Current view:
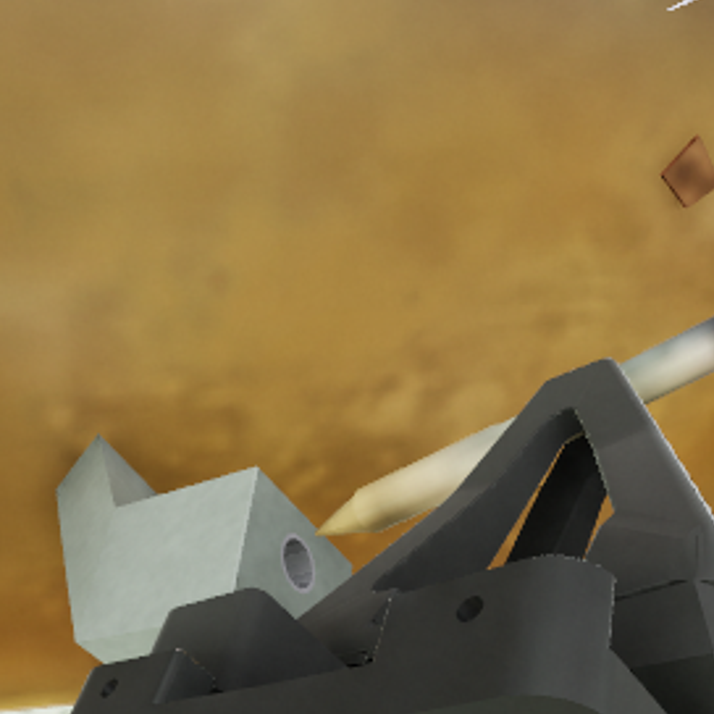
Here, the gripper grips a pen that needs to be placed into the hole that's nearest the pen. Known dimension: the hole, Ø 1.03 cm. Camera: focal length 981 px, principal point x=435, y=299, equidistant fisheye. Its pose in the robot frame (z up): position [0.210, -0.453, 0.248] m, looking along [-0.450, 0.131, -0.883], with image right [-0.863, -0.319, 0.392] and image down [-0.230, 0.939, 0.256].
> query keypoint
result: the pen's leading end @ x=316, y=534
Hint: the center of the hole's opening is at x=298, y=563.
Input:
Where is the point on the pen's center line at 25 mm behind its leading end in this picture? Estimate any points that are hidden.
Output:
x=416, y=488
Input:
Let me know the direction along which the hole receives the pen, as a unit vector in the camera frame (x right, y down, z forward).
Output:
[-0.89, 0.32, 0.32]
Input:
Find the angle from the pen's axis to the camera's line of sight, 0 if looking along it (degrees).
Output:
58.7
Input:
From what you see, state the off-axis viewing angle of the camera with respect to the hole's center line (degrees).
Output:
59.1
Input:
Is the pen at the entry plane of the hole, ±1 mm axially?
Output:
Yes
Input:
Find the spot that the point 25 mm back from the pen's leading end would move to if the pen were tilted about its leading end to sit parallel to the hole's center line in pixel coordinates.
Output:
x=424, y=505
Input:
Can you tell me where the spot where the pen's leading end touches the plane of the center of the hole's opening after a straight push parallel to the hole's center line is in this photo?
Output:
x=313, y=534
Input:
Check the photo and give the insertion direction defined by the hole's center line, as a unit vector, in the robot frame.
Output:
[0.55, 0.63, -0.55]
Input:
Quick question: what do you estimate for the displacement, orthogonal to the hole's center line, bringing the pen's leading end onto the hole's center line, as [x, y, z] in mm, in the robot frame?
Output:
[5.0, 2.9, 8.3]
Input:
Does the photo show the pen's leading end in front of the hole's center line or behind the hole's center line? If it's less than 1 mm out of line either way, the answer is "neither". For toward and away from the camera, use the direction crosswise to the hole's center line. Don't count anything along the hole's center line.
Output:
Behind
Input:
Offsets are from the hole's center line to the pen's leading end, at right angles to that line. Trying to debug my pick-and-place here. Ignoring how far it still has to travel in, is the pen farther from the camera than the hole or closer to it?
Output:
Farther
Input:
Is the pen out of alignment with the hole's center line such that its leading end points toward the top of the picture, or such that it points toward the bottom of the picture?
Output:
Down
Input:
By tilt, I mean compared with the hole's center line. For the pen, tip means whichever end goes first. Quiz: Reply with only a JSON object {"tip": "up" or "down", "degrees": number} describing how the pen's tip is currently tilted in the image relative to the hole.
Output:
{"tip": "down", "degrees": 8.2}
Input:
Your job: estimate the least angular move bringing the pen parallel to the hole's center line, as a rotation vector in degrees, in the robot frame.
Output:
[-5, -1, -6]
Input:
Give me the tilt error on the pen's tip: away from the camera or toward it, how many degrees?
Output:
Away from the camera, 2.3°
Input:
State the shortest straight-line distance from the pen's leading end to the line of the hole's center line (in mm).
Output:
10.1
